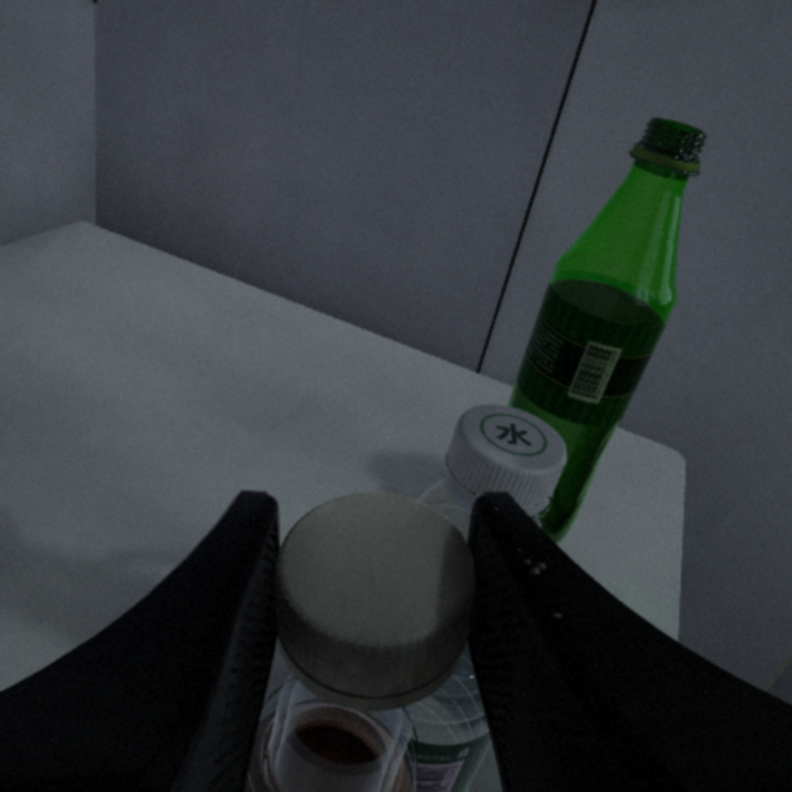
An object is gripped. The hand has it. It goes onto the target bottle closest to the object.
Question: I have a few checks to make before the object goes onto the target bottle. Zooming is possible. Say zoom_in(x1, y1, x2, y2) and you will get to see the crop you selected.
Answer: zoom_in(160, 382, 570, 792)
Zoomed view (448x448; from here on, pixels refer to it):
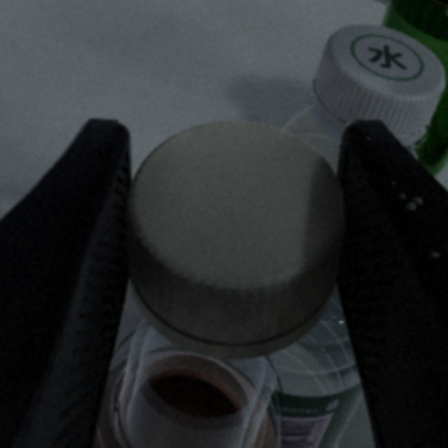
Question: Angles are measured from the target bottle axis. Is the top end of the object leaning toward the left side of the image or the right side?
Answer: Left side
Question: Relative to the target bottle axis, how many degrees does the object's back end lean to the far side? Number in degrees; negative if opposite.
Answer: -6
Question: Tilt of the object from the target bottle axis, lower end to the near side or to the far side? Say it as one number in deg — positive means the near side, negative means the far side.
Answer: -6
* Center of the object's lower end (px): (233, 262)
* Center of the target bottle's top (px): (204, 357)
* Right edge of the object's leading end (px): (335, 284)
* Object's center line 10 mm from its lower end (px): (235, 219)
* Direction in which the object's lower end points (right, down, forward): [-0.05, 0.80, 0.60]
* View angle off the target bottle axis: 35°
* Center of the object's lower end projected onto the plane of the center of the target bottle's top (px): (205, 355)
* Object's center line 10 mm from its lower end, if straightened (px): (246, 216)
